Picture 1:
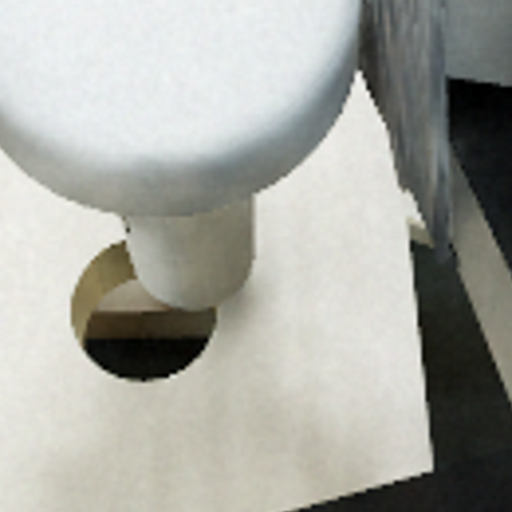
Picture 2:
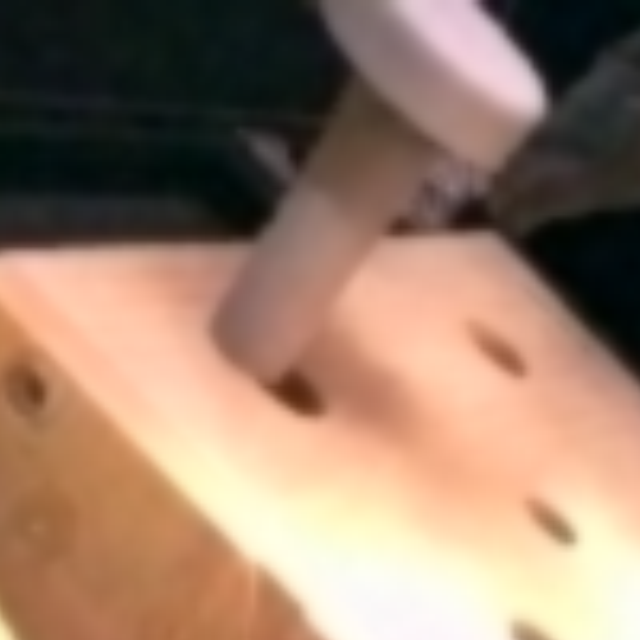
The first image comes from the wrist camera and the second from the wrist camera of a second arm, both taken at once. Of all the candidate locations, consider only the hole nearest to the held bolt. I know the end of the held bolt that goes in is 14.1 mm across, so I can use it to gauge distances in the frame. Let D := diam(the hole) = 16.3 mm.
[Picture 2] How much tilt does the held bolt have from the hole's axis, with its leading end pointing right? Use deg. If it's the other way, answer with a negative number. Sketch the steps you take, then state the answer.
Leading end at [243, 352]
50 mm back along its center line: [434, 60]
If it were straight, that would be at [436, 60]
The difference has a component of 1.6 px left
At about 7.42 px/mm, that's 1.6 / 7.42 = 0.2 mm
Its top leans asin(0.2 / 50) = 0° that way
=> 0

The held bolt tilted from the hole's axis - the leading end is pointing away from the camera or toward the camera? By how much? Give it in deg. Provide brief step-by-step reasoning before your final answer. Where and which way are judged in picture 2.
If it were straight, the held bolt would be seen about 70° from end-on
It's seen about 69° from end-on
Its top leans 70 - 69 = 1° toward the camera, so its leading end points away from the camera
=> 1° away

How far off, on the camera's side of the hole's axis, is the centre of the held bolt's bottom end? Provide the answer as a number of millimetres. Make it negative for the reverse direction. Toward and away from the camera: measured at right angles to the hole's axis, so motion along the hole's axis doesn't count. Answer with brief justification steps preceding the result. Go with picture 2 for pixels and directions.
Picture 2: leading end at [243, 352], hole at [282, 380]
Picture 1: leading end at [193, 252], hole at [143, 307]
Let g be the gap along the axis, d the offset away from picture 2's camera, and s the offset to the right in picture 2
s ≈ -7.3 mm
In picture 2 it looks -0.6 mm out along the axis: 0.94 g + 0.33 d = -0.6
In picture 1 it looks 4.5 mm out along the axis: 0.36 g - 0.93 d - 0.08 s = 4.5
Solving: g = 0.7 mm, d = -3.9 mm
=> 3.9
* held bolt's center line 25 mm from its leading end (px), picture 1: [177, 149]
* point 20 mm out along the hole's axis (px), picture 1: [126, 235]
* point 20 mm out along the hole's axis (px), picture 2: [355, 273]
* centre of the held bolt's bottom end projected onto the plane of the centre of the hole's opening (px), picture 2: [240, 357]
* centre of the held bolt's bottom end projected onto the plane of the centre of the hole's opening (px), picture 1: [193, 255]
